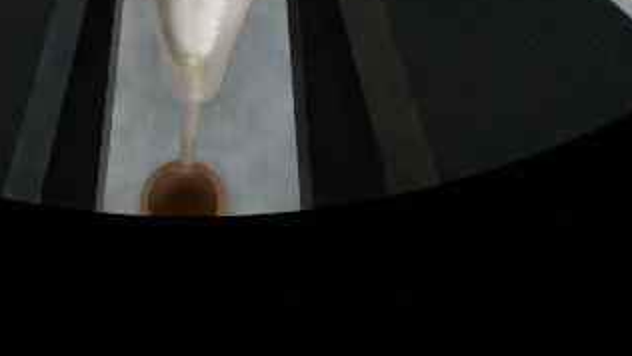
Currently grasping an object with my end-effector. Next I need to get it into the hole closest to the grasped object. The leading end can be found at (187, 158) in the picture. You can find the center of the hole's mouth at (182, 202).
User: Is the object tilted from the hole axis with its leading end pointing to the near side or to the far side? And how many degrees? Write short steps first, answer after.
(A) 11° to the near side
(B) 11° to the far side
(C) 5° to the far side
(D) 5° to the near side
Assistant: If it were straight, the object would be seen about 18° from end-on
It's seen about 29° from end-on
Its back end leans 29 - 18 = 11° to the far side, so its leading end points to the near side
Answer: A

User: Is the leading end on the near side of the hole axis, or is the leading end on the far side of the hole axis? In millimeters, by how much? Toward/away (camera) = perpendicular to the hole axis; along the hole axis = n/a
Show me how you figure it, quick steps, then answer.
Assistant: Leading end at (187, 158), hole at (182, 202)
Gap along the axis ≈ 2.2 mm
Pushed straight in, it lands at (187, 163)
Its miss has a component of 38.5 px to the far side
Scale that way ≈ 8.03 px/mm
Offset = 38.5 / 8.03 = 4.8 mm
Answer: Far side, 4.8 mm

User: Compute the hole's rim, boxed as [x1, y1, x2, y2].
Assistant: [147, 167, 218, 237]

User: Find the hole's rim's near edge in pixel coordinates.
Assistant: (180, 237)

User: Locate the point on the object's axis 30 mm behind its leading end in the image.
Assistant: (196, 19)

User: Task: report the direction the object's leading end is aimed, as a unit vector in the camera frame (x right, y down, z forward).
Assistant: [-0.04, 0.67, 0.74]

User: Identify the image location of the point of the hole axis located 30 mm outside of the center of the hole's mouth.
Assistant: (188, 118)

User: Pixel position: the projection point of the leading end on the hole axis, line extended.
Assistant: (183, 196)

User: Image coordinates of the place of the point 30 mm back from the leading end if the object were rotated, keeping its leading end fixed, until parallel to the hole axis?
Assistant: (193, 67)

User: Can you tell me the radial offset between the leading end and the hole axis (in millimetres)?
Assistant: 4.8 mm
